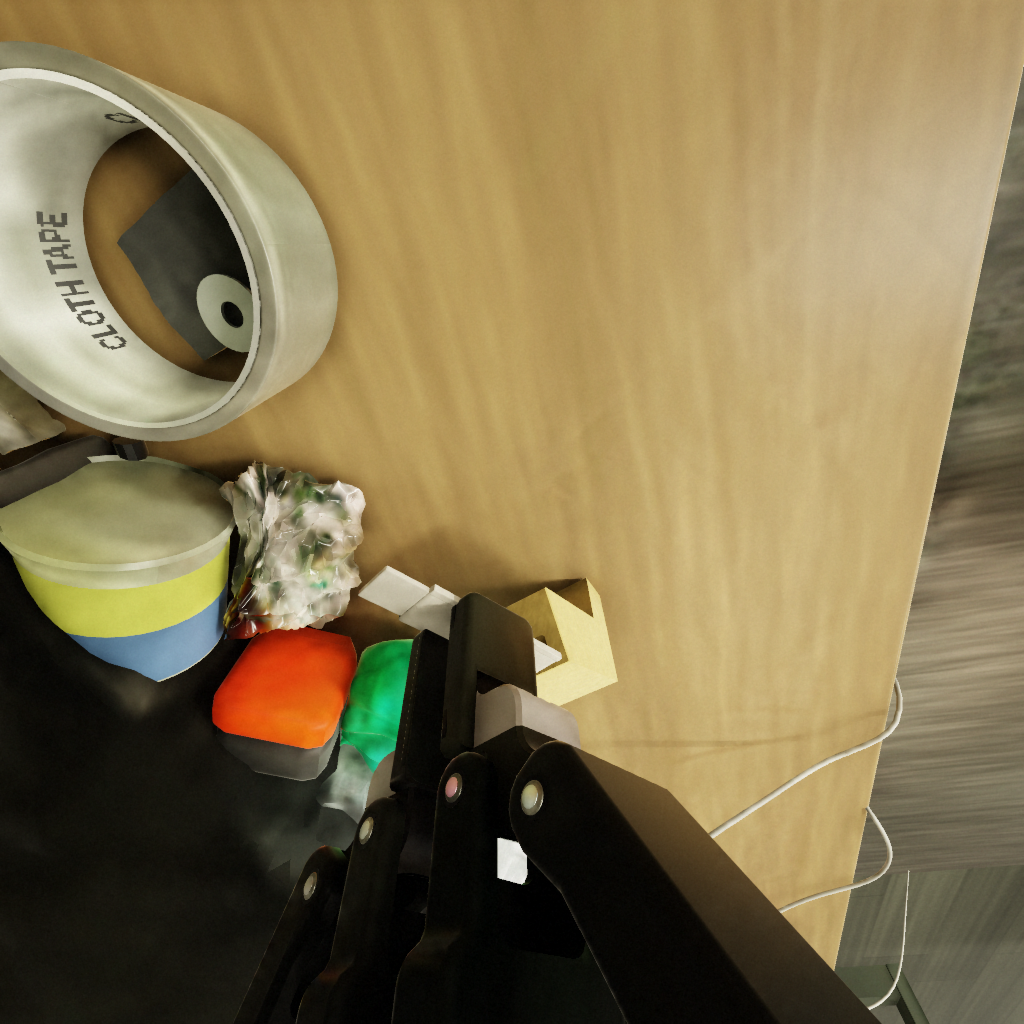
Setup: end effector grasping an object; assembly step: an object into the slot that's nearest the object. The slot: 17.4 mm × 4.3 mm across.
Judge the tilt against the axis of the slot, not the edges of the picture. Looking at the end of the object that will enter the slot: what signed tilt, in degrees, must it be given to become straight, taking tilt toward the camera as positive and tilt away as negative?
-22°

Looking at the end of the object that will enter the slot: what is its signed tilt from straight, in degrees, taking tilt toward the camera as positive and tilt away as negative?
22°

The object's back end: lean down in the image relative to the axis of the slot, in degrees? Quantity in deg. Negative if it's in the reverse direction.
-5

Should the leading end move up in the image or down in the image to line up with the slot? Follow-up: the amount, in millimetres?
up, 2.6 mm

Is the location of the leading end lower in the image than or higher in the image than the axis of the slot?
lower

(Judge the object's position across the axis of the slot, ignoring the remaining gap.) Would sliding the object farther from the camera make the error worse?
No

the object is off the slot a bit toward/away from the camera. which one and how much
toward, 16.3 mm
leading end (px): [542, 667]
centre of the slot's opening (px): [522, 650]
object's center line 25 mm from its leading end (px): [474, 632]
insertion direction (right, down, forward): [0.50, 0.40, 0.77]
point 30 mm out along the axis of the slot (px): [471, 630]
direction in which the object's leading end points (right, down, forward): [0.73, 0.51, 0.46]
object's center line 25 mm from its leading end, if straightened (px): [496, 650]
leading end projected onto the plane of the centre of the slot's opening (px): [563, 674]
